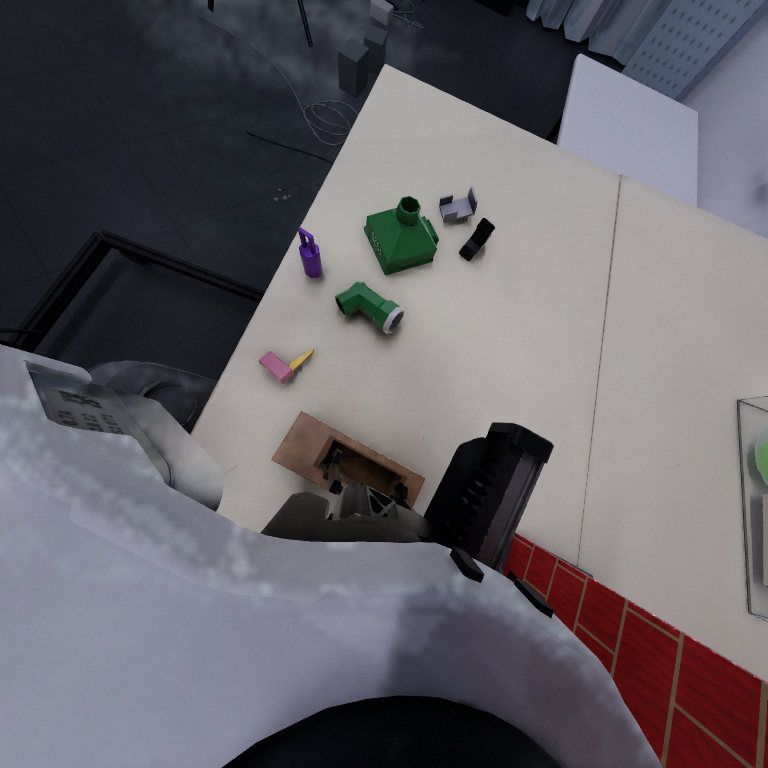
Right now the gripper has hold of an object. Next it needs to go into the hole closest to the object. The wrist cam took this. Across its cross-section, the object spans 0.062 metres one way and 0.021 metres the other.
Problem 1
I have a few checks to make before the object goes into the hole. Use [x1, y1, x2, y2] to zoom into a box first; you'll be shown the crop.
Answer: [270, 360, 440, 530]
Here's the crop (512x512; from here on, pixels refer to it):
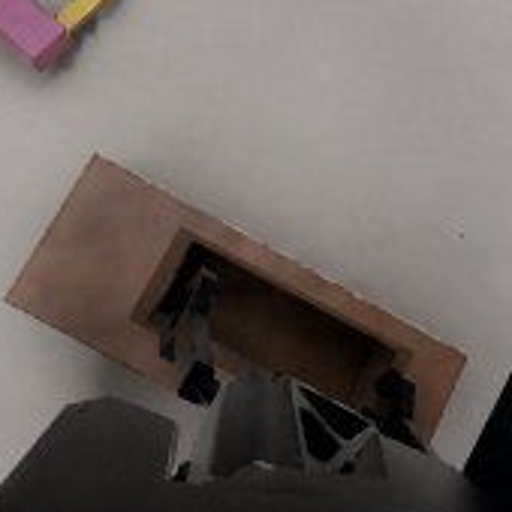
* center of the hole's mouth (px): (274, 336)
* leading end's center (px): (283, 351)
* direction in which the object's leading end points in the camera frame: [-0.24, 0.05, 0.97]

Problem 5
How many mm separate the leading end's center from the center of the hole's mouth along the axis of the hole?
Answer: Unclear from nearly end-on: probably 0 to 21 mm. A side view would help.
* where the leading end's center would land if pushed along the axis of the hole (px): (281, 347)
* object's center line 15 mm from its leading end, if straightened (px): (287, 362)

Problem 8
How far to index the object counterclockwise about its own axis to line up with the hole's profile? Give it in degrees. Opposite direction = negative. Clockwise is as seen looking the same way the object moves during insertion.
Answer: 0

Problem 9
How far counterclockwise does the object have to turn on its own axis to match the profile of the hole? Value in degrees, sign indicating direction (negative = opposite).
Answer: 0

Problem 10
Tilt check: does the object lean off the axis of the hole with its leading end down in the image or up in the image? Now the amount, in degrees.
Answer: 8 deg up

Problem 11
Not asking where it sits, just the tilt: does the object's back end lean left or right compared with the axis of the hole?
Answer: right

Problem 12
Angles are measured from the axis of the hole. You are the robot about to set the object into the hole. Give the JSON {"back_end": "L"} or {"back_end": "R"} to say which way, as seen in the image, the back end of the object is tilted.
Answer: {"back_end": "R"}
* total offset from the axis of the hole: 3.6 mm
